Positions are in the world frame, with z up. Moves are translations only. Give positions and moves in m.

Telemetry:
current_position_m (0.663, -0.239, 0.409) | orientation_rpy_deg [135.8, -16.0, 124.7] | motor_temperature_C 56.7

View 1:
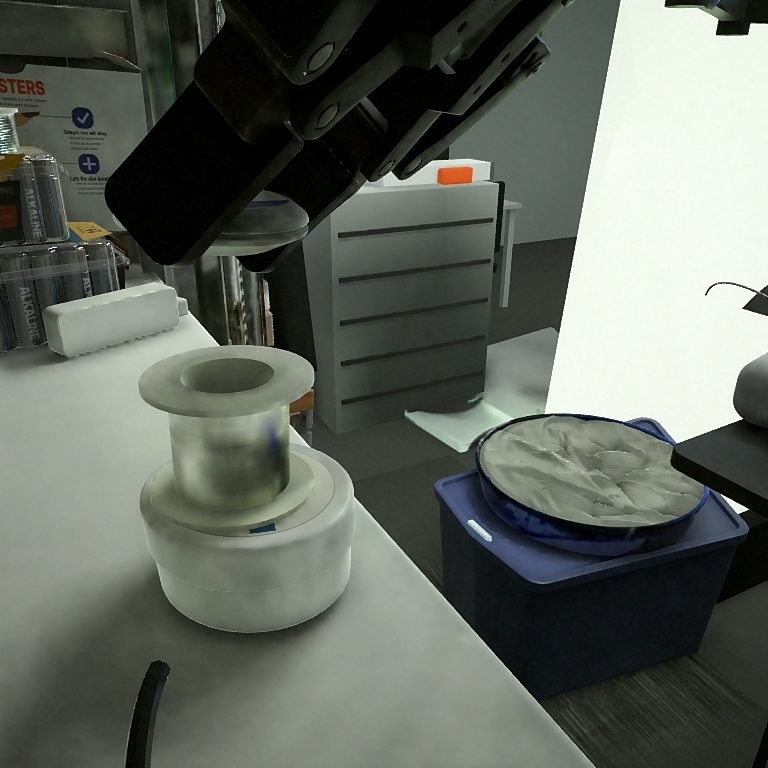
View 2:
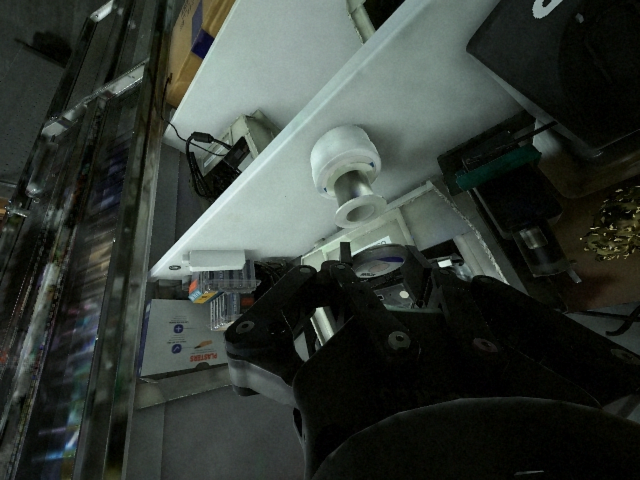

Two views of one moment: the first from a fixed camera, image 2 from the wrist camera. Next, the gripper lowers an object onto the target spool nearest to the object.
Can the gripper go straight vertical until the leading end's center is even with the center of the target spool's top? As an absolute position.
(0.663, -0.239, 0.375)
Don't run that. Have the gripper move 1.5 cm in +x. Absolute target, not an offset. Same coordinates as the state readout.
(0.678, -0.239, 0.409)
